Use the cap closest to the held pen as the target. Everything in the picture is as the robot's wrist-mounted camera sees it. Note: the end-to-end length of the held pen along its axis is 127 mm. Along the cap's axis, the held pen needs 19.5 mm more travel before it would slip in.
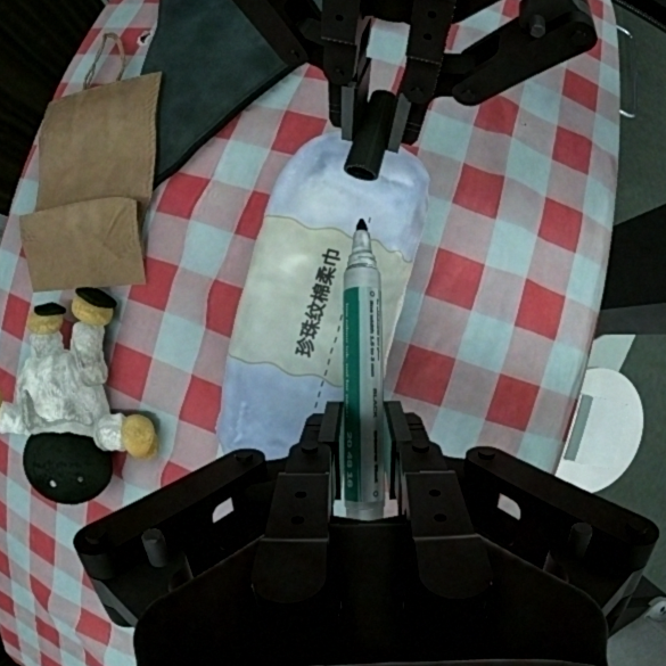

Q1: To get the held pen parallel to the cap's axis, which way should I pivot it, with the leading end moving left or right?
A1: right
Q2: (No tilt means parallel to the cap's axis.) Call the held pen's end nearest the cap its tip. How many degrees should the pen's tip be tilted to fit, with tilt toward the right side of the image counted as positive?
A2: 14°
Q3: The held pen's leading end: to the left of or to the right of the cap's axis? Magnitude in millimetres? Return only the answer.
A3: 6.3 mm right
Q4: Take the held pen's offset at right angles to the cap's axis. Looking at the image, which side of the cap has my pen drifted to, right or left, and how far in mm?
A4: Right, 6.3 mm
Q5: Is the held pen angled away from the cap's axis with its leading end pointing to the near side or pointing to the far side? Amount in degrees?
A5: 16° to the far side
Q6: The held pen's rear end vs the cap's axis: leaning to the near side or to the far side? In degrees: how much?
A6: 16° to the near side
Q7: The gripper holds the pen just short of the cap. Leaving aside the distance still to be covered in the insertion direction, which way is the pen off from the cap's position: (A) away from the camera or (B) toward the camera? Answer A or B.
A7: A
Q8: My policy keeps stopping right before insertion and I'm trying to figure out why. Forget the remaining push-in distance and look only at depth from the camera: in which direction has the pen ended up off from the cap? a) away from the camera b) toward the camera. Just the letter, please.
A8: a
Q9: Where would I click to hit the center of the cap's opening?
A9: x=360, y=173
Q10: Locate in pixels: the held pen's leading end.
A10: x=361, y=218
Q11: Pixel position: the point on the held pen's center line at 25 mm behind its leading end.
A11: x=361, y=269
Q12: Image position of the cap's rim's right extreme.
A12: x=374, y=177
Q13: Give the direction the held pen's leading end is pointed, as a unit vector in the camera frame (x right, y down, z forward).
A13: [-0.02, -0.97, 0.25]
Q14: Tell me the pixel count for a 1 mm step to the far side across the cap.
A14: 0.8
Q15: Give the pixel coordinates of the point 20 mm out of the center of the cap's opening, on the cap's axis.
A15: x=348, y=213
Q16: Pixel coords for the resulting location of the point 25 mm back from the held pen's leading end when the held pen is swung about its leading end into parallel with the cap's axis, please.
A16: x=346, y=271
